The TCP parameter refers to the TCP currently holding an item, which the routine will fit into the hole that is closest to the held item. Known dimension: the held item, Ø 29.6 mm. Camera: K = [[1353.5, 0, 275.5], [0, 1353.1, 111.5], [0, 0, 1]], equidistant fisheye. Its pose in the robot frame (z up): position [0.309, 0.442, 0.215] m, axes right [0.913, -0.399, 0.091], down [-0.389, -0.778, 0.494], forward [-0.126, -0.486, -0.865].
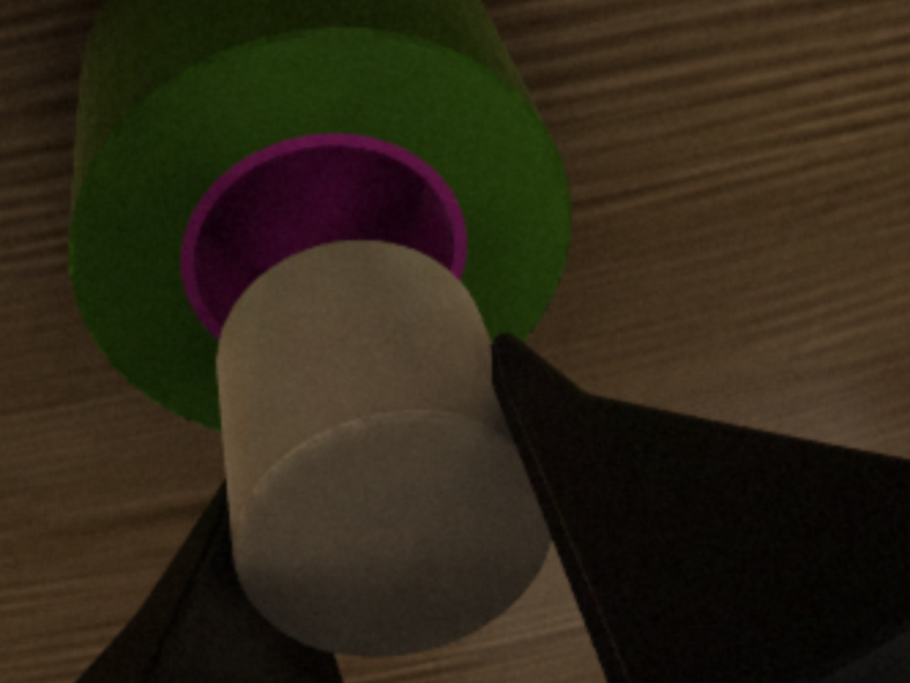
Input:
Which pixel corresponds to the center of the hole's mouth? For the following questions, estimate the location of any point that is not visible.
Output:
[325, 260]
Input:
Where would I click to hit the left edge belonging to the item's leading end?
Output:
[216, 386]
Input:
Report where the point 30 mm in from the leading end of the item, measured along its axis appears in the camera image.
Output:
[395, 544]
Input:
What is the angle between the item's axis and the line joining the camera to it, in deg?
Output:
35.0 degrees
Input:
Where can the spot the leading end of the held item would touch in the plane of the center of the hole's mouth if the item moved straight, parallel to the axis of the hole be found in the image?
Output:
[331, 263]
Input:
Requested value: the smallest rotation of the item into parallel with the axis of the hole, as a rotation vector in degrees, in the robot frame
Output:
[6, -2, 0]
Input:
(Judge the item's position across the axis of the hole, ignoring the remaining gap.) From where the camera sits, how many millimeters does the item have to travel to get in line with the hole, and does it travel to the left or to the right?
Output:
1 mm, to the left
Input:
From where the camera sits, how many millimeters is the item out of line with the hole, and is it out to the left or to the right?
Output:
1 mm, to the right
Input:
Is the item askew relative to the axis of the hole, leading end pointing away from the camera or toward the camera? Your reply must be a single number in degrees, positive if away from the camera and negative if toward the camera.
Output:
+6.0
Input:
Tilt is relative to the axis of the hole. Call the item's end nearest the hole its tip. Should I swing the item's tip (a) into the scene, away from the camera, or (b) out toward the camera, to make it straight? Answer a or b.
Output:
b
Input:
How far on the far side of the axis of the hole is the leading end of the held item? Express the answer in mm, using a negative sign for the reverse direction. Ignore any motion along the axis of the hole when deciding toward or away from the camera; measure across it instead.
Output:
+1
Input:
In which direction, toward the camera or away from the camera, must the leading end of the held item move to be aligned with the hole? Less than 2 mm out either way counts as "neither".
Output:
neither
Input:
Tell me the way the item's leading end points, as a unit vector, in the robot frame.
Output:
[-0.03, -0.10, -0.99]
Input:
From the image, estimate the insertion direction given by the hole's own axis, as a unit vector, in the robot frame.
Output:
[0.00, 0.00, -1.00]
